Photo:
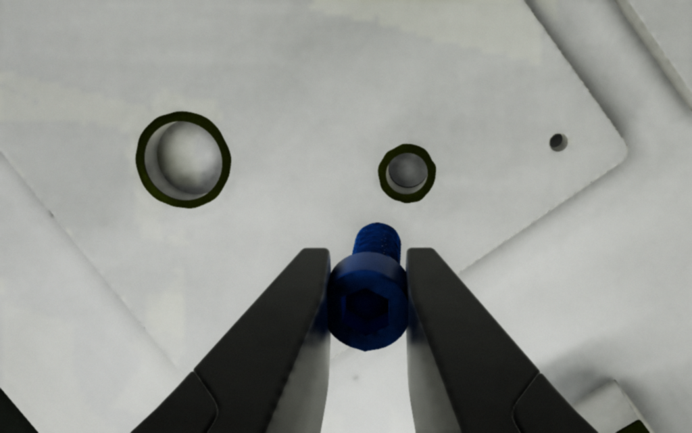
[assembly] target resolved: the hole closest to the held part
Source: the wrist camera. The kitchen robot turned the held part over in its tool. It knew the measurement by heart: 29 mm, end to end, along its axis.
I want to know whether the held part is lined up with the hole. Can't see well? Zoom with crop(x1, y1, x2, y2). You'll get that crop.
crop(280, 130, 490, 340)
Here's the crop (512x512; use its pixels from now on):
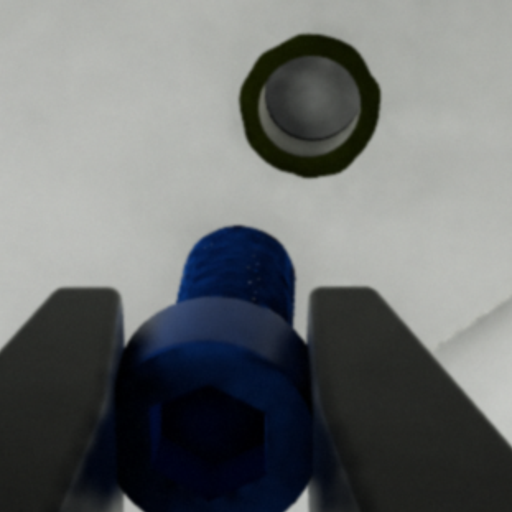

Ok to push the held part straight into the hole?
No. Swing the held part's tail end 6 degrees toward the top of the picture, pivoting on its leading end. Shift the held part 4 mm right and 9 mm toward the top of the picture. Then push it straight in.

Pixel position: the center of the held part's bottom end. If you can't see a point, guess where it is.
(239, 275)

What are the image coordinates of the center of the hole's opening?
(309, 107)

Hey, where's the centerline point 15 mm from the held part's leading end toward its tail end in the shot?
(225, 355)

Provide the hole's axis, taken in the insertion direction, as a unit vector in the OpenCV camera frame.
[0.12, -0.21, 0.97]

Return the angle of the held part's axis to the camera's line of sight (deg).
21

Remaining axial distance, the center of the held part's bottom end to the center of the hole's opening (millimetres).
Hard to tell when looking along the axis: probably 22 to 39 mm. A side view would settle it.

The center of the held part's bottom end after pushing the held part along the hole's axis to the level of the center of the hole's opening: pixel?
(263, 201)
